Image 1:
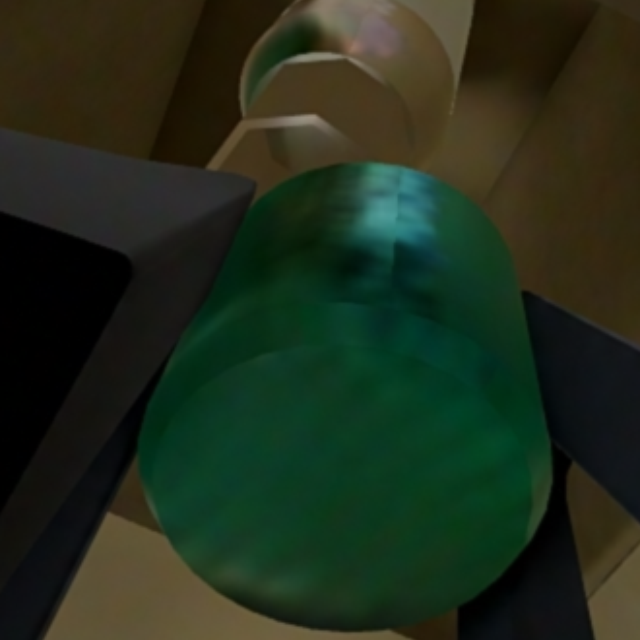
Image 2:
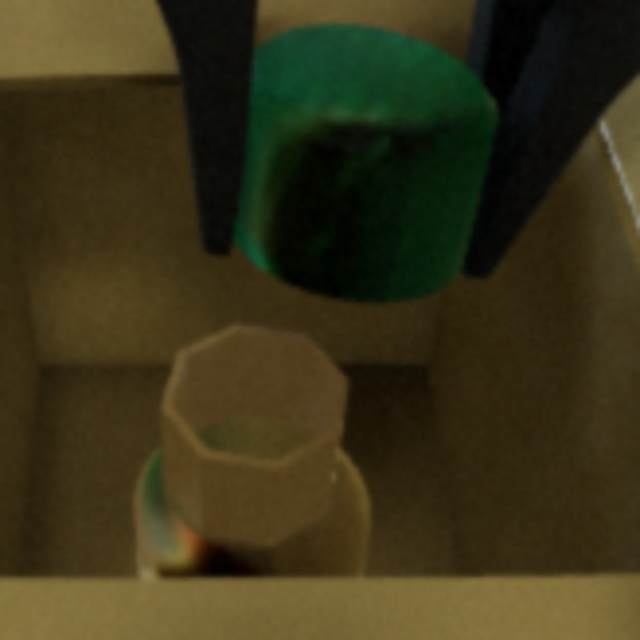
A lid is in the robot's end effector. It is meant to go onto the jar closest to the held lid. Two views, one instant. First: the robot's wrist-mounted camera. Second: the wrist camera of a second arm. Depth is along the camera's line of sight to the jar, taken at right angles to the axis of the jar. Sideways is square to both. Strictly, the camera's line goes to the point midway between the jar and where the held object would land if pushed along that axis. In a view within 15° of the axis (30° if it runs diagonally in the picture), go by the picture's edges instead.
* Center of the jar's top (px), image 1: (296, 197)
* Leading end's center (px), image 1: (369, 297)
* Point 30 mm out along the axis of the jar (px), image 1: (210, 372)
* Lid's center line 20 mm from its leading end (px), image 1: (352, 467)
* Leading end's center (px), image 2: (346, 228)
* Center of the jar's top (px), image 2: (255, 392)
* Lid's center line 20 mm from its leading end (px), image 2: (372, 97)
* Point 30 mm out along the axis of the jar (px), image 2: (263, 230)
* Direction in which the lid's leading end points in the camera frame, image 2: [-0.08, 0.66, 0.75]
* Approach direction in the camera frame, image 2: [0.01, 0.58, 0.81]
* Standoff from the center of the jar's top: 22 mm
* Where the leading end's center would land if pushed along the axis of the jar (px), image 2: (333, 343)
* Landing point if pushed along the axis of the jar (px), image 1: (400, 180)

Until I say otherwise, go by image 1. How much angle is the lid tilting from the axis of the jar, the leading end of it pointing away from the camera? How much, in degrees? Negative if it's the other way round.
6

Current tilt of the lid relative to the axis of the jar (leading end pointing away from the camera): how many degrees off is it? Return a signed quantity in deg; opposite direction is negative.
6

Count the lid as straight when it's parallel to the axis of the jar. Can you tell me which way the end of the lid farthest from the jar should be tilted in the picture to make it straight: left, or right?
Left

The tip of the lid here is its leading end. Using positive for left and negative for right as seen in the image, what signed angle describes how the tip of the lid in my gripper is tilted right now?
5°

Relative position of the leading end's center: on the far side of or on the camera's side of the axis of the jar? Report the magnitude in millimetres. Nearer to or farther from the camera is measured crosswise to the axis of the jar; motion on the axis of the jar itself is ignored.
Camera's side, 8 mm

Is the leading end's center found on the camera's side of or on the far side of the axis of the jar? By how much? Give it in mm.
Camera's side, 8 mm
